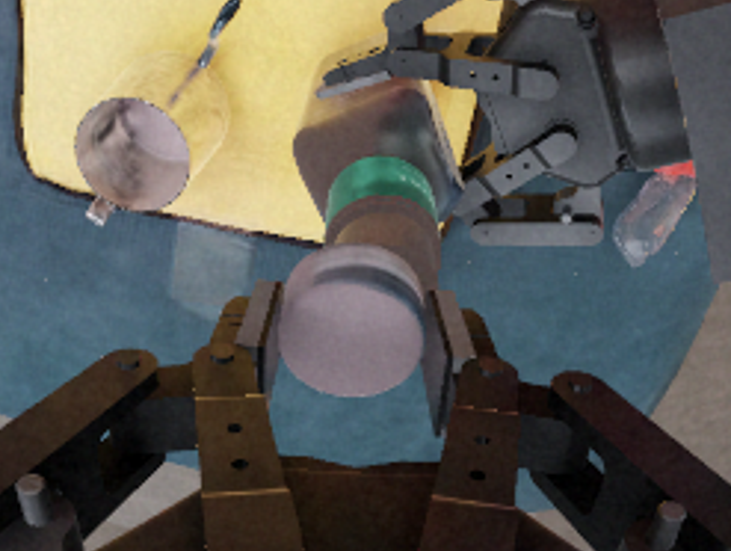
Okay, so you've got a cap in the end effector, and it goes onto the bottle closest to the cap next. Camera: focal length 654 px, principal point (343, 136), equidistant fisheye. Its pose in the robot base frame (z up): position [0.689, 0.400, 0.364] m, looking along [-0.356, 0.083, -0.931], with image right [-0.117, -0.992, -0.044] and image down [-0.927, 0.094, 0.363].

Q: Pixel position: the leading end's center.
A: (353, 301)
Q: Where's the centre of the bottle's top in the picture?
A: (384, 292)
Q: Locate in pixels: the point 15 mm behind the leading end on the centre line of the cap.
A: (352, 333)
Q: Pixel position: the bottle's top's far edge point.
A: (382, 335)
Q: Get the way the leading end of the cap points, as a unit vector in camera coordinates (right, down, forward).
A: [0.03, -0.34, 0.94]
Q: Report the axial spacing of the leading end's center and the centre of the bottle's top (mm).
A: 3.3
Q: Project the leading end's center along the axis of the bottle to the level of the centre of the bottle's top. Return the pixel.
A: (353, 294)
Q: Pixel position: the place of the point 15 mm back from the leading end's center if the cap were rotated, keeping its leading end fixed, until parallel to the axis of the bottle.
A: (351, 334)
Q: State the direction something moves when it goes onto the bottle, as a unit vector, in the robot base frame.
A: [0.00, 0.00, -1.00]
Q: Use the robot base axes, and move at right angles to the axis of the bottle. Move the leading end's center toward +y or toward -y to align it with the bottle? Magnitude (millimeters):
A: 8.9 mm -y
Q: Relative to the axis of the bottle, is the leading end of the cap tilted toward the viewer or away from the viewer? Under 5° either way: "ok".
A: ok
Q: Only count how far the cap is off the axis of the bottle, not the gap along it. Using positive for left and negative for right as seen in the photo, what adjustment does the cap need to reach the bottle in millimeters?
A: -8.8 mm
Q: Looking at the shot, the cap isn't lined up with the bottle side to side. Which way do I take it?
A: Right
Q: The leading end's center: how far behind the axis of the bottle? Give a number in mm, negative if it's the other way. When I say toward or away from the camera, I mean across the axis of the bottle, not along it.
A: 1.2
